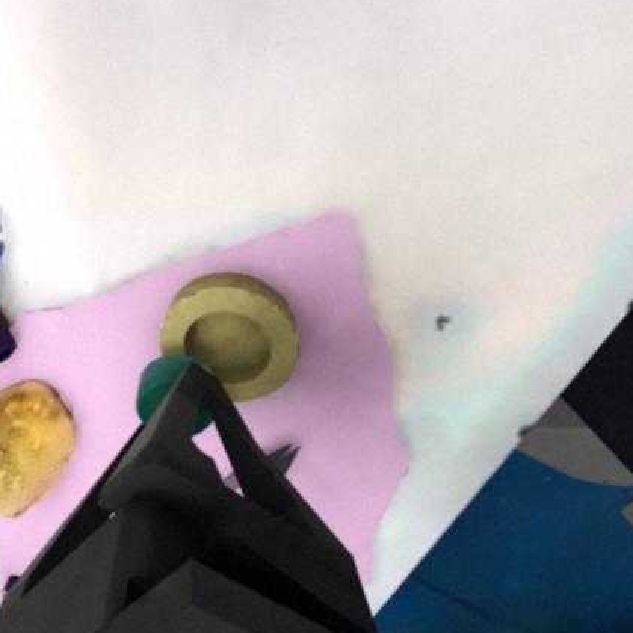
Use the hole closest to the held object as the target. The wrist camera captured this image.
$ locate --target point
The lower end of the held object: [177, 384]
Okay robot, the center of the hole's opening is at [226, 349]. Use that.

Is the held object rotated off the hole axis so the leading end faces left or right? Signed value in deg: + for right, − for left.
-8.3

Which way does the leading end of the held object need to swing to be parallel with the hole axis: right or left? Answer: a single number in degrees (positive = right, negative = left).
8.3

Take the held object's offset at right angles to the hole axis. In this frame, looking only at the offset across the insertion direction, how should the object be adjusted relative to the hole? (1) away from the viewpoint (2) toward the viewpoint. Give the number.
2

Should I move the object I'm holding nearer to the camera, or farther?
I should move it nearer.

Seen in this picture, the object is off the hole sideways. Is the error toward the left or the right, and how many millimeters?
Toward the left, 18.2 mm

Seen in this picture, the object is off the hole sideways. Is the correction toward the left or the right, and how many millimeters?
Toward the right, 18.2 mm
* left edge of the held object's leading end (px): [139, 380]
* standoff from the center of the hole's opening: 0.0047 m
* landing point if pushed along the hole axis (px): [179, 377]
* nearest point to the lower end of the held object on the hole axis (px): [226, 356]
